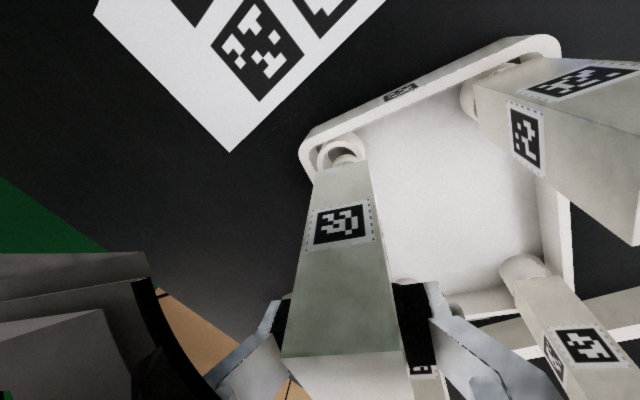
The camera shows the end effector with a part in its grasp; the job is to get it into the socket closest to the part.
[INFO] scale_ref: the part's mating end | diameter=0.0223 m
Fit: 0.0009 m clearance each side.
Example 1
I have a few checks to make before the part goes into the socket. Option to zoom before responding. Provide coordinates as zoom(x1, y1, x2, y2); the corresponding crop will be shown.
zoom(280, 130, 420, 270)
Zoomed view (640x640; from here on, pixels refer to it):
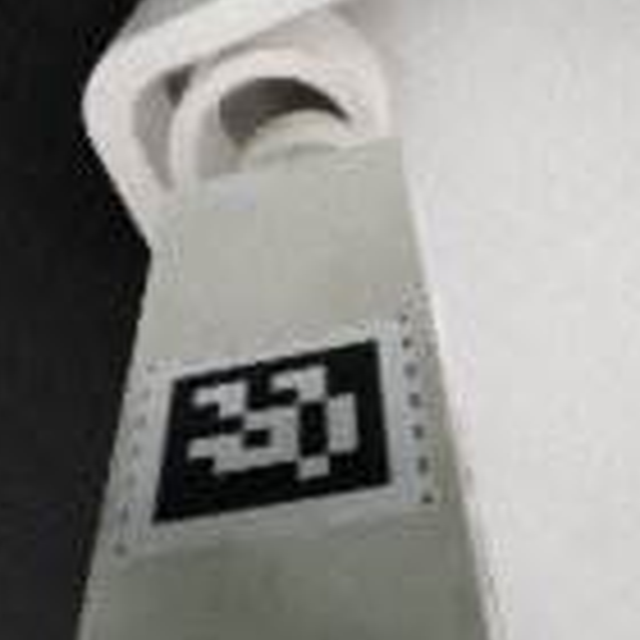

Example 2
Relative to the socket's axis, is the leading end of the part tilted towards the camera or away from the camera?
towards

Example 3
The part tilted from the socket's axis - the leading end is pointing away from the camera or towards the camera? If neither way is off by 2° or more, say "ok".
towards

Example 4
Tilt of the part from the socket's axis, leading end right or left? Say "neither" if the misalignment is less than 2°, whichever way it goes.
left
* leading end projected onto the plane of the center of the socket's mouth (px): (307, 167)
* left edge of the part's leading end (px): (239, 161)
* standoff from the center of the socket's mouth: 1.4 mm
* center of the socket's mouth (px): (275, 155)
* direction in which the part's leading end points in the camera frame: [0.08, -0.56, 0.82]
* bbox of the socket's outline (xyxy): [196, 76, 356, 228]

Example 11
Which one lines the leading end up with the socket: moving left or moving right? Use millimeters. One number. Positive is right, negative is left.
-5.1

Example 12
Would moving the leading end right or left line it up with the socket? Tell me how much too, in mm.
5.1 mm left

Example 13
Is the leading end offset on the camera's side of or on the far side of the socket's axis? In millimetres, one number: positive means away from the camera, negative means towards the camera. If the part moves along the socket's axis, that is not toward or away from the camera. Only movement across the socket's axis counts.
1.1
